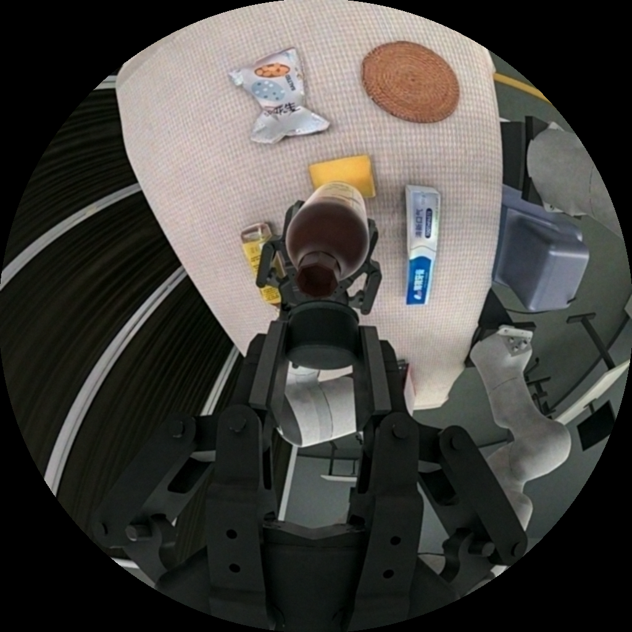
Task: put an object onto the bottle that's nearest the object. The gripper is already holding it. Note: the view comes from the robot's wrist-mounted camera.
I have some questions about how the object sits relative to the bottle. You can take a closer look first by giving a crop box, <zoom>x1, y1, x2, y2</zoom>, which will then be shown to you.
<zoom>230, 220, 390, 380</zoom>
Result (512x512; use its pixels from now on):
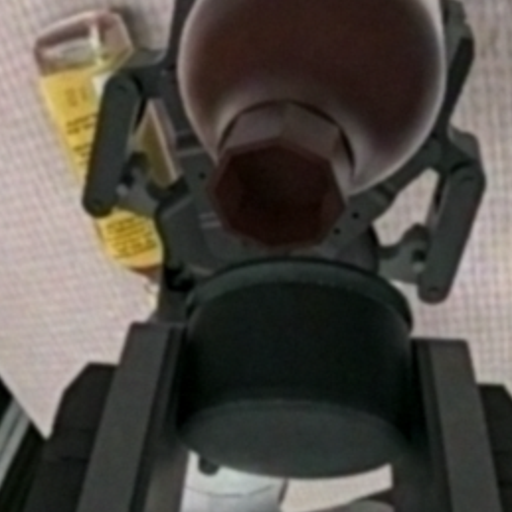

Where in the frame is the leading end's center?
(299, 320)

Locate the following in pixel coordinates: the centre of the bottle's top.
(275, 198)

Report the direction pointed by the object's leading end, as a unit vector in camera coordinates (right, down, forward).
[0.07, -0.86, 0.51]

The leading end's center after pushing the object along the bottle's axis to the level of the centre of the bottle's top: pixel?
(320, 194)

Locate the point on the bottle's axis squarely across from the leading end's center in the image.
(243, 322)

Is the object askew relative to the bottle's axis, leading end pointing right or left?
left

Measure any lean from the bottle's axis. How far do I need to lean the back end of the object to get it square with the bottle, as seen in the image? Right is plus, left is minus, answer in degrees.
-6°

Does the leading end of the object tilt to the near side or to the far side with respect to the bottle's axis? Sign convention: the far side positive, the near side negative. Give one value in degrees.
-15

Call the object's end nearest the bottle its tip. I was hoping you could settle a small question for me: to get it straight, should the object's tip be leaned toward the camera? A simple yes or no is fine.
No

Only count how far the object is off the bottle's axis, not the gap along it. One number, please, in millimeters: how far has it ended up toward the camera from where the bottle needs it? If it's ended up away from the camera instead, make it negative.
+2.6 mm

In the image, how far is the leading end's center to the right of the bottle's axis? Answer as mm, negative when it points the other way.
7.2

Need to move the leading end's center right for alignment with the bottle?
no
